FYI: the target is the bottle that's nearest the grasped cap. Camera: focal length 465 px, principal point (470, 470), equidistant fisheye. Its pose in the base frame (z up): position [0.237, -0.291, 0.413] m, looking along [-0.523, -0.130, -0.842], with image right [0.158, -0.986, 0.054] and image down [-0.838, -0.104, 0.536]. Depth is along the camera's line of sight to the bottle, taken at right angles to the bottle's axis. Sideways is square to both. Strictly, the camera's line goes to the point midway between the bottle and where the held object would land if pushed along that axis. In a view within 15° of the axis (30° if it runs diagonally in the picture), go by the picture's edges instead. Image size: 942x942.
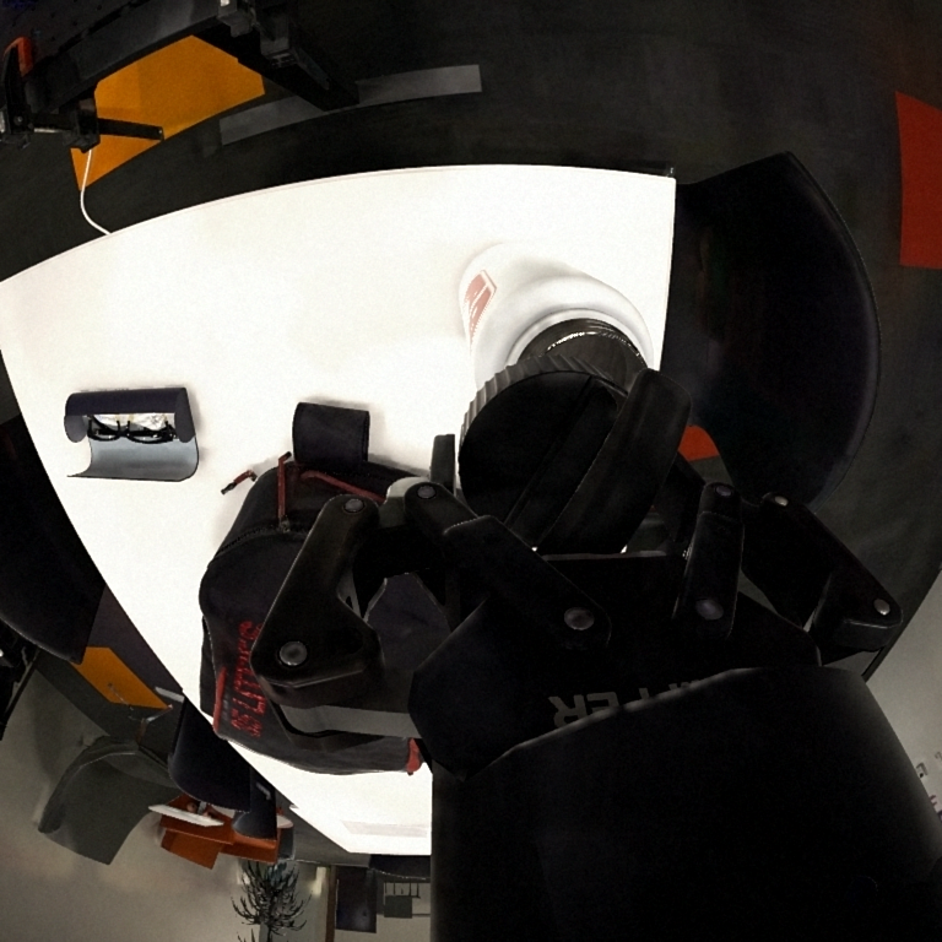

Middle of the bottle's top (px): (588, 397)
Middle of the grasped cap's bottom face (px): (549, 440)
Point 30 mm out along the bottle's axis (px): (611, 431)
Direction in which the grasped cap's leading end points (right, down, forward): [-0.02, -0.48, 0.88]
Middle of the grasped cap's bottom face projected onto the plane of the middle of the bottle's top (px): (540, 419)
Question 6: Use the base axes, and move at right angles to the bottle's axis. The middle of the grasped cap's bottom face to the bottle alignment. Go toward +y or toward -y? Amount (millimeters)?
18.2 mm -y
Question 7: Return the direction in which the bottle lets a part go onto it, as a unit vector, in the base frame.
[0.00, 0.00, -1.00]
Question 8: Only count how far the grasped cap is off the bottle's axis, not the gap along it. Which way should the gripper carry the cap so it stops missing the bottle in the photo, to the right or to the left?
It should carry it to the right.
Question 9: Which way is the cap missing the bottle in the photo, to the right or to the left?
It's missing it to the left.
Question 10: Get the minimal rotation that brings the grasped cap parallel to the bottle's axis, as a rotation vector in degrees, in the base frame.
[3, -4, 0]
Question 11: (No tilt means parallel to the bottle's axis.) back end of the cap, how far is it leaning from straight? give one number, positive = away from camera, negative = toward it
-5°
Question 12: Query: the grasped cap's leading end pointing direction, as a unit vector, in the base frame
[-0.06, -0.05, -1.00]
